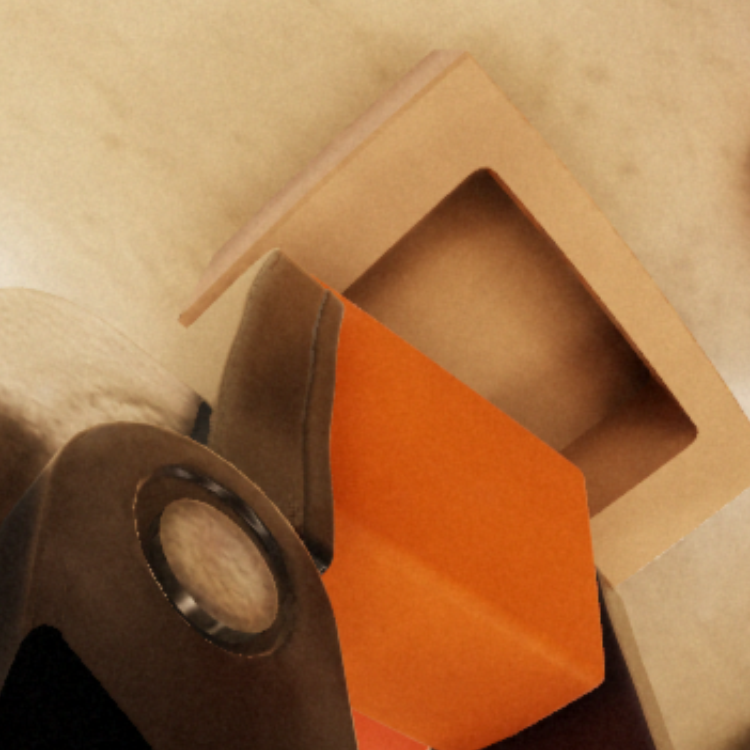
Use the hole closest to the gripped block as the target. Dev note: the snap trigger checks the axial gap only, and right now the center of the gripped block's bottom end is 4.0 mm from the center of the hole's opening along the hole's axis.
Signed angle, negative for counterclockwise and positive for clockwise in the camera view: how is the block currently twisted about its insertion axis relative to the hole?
-10°
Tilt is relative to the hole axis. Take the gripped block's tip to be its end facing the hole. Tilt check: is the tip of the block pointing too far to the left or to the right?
right
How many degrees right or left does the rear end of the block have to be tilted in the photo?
10° right.
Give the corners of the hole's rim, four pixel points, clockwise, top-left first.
(312, 315), (486, 161), (702, 434), (549, 551)
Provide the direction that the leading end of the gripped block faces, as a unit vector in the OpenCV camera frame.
[0.12, -0.59, 0.80]
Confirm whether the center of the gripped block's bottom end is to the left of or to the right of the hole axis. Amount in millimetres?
Left, 15 mm
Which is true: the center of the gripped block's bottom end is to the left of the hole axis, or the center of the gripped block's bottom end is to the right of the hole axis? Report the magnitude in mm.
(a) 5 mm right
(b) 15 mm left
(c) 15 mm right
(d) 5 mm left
b
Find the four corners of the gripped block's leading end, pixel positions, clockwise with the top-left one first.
(300, 260), (587, 470), (470, 567), (199, 395)
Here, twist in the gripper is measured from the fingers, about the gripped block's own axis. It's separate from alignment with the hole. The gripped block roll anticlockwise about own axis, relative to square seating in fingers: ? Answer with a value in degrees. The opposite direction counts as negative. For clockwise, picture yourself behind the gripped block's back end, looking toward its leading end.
11
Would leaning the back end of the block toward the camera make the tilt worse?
No
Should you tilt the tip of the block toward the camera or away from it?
away
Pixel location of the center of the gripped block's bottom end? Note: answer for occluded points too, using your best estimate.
(396, 432)
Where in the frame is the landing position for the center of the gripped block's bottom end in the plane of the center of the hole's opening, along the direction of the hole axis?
(393, 415)
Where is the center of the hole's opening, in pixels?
(525, 378)
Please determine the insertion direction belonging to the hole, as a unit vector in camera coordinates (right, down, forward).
[-0.02, -0.48, 0.88]
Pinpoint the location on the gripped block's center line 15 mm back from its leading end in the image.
(384, 528)
